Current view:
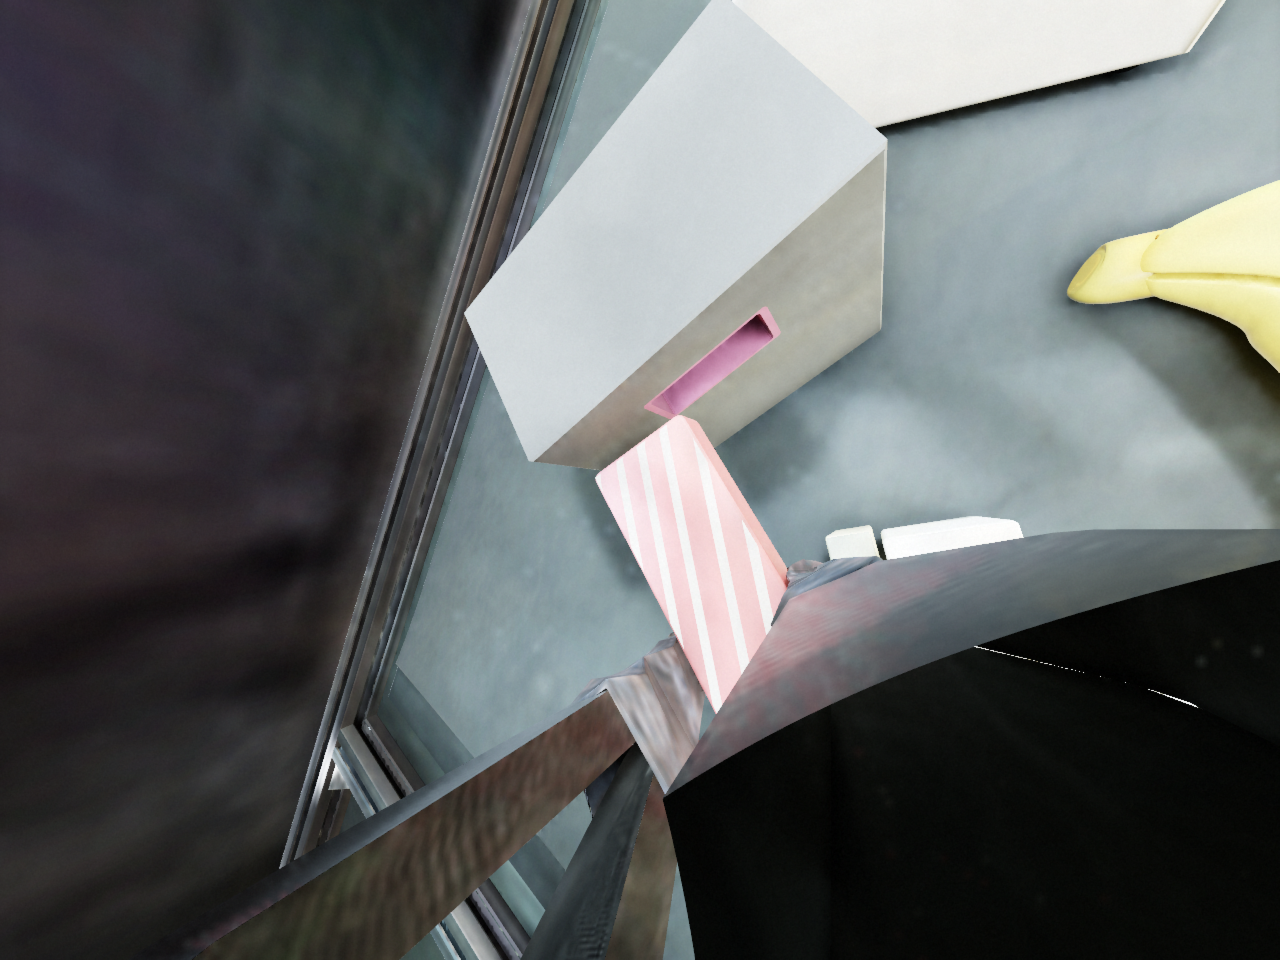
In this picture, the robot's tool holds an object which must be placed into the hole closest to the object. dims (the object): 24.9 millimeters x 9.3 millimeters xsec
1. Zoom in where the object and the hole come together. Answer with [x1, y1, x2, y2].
[430, 180, 940, 690]
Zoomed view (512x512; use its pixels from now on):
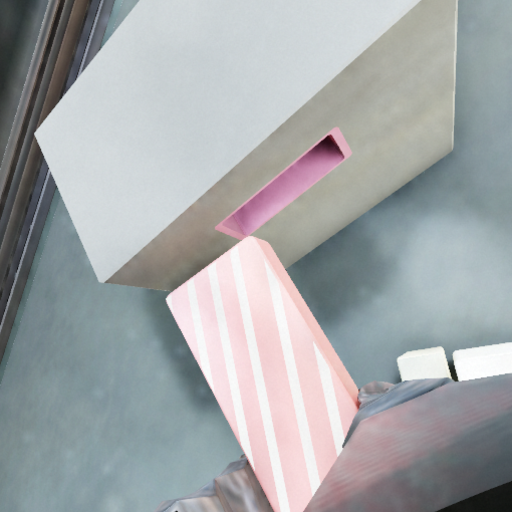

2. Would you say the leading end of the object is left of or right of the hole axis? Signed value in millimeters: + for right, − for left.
-21.9

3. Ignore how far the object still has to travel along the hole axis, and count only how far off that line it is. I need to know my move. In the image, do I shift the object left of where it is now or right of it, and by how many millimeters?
Right of it, 21.9 mm

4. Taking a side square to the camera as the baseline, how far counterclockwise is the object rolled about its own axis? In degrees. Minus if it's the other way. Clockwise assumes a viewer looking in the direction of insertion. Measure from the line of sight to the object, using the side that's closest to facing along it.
21

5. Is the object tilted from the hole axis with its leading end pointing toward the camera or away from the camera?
Toward

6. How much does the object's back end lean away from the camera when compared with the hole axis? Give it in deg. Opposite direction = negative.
5

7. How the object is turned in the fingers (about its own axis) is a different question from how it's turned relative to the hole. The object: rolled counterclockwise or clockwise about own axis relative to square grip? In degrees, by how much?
Clockwise, 1°
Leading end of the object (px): (214, 268)
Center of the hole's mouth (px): (283, 191)
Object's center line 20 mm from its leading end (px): (258, 347)
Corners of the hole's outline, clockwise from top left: (220, 224), (330, 133), (345, 157), (246, 236)
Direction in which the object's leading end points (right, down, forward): [-0.47, -0.85, 0.23]
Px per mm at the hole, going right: 4.6
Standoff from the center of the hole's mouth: 8.4 mm
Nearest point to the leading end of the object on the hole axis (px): (302, 219)
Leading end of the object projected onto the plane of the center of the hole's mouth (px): (197, 238)
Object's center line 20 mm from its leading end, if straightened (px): (257, 347)
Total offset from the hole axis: 22.1 mm
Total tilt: 5°
